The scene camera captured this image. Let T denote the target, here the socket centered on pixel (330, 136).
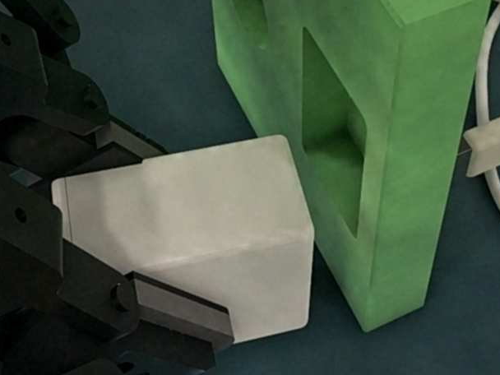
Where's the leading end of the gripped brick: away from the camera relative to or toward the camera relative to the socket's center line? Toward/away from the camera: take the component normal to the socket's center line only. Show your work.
Leading end at (298,232), socket at (330,136)
Gap along the axis ≈ 10.2 mm
Pushed straight in, it lands at (338,215)
Its miss has a component of 22.3 px away from the camera
Scale that way ≈ 1.2 px/mm
Offset = 22.3 / 1.2 = 18.6 mm
Final answer: away
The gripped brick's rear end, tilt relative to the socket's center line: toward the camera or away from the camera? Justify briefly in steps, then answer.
If it were straight, the gripped brick would be seen about 78° from end-on
It's seen about 82° from end-on
Its rear end leans 82 - 78 = 4° away from the camera, so its leading end points toward the camera
Final answer: away
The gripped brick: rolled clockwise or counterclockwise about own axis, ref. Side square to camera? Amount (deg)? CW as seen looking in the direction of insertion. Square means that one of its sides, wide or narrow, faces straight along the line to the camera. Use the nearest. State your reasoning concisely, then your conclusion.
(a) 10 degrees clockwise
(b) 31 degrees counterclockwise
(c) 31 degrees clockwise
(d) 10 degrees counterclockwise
Across its leading end, its midline runs from (284,184) to (312,284)
Square to the camera, that would run from (286,174) to (309,291)
So it's rolled about 31° counterclockwise
Final answer: b
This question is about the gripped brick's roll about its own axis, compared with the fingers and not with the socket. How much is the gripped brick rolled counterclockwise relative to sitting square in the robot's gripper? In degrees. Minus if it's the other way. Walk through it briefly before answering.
Across its leading end, its midline runs from (284,184) to (312,284)
Square in the fingers, that would run from (284,182) to (312,286)
So it's rolled about 5° counterclockwise
Final answer: 5
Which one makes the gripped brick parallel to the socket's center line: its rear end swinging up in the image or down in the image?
down
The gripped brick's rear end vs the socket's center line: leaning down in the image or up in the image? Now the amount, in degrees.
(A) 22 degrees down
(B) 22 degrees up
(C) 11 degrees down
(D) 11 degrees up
D
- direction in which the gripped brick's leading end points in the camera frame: [0.96, -0.16, 0.23]
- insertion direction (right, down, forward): [0.89, -0.32, 0.33]
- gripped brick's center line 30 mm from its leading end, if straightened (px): (172,285)
